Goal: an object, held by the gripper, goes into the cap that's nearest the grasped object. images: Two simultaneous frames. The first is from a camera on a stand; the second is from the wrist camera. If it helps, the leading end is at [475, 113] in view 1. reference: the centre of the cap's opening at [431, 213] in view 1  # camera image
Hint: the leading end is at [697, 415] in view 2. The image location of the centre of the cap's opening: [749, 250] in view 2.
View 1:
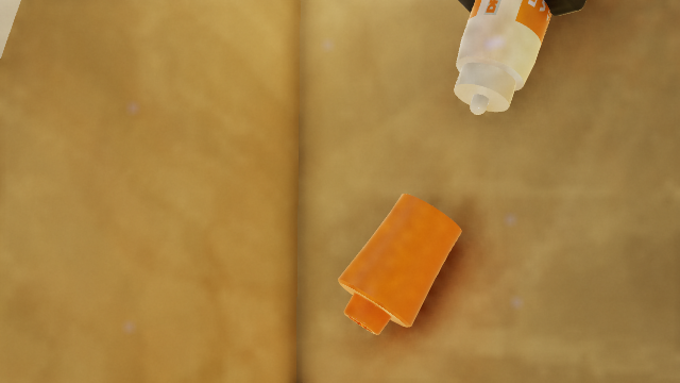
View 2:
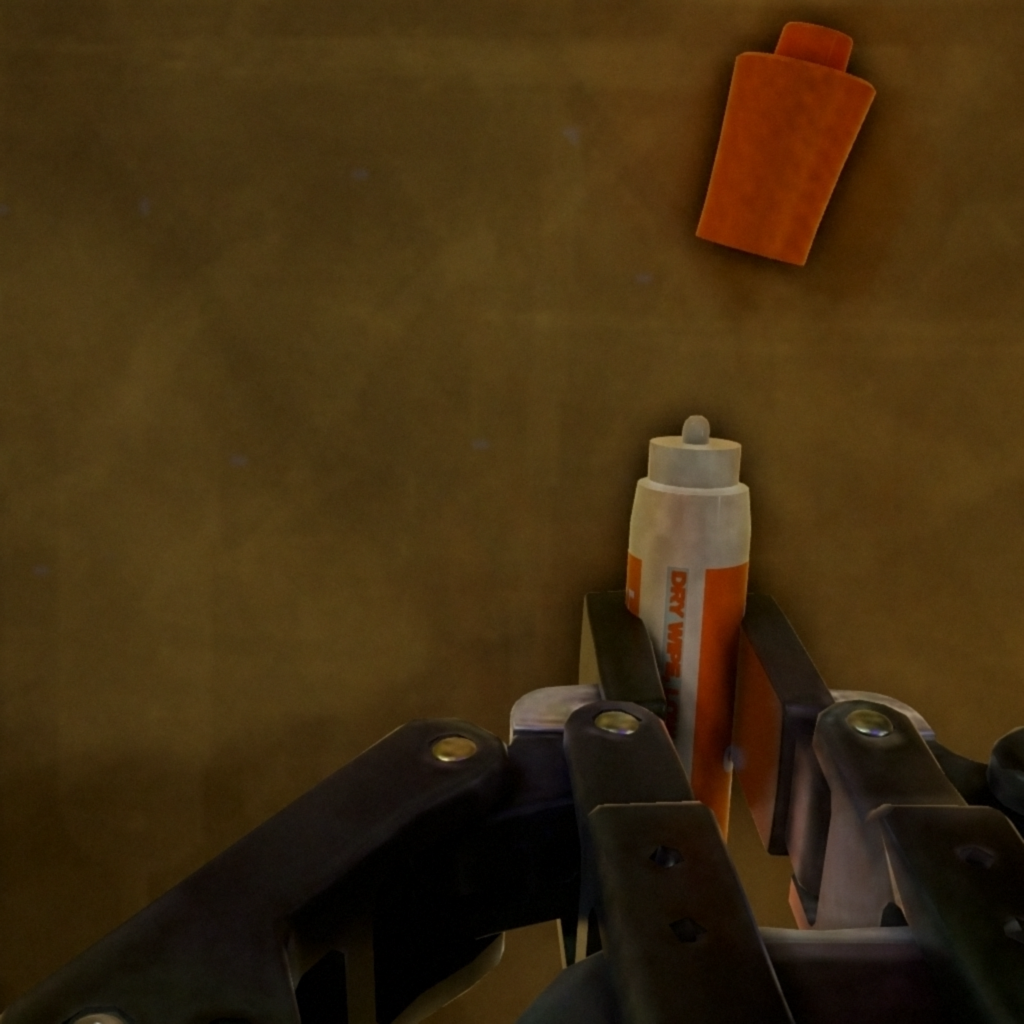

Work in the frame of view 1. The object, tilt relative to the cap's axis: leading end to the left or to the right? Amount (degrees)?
12° right

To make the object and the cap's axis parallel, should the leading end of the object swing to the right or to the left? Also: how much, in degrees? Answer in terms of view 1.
12° left

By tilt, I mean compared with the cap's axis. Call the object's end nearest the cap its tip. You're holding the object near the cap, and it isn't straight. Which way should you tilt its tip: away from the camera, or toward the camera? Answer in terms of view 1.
away

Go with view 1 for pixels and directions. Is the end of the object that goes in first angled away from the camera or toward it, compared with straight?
toward

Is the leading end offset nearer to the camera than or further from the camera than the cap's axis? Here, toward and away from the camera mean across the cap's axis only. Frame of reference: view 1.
nearer

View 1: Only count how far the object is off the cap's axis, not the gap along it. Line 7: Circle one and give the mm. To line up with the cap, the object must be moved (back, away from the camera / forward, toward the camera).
Back, away from the camera, 4.2 mm
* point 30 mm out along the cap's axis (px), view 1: [503, 101]
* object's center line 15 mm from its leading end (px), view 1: [496, 54]
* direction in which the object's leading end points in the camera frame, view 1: [-0.35, 0.90, -0.27]
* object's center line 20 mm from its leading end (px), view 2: [687, 553]
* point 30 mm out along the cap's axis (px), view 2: [684, 452]
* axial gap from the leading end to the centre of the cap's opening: 23.1 mm
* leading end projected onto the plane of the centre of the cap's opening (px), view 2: [749, 251]
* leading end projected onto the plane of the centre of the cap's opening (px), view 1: [419, 201]

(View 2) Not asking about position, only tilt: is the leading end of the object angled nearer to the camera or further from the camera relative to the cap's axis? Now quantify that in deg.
3° further

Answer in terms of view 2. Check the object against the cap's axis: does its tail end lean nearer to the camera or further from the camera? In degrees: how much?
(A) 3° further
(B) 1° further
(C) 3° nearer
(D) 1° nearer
C
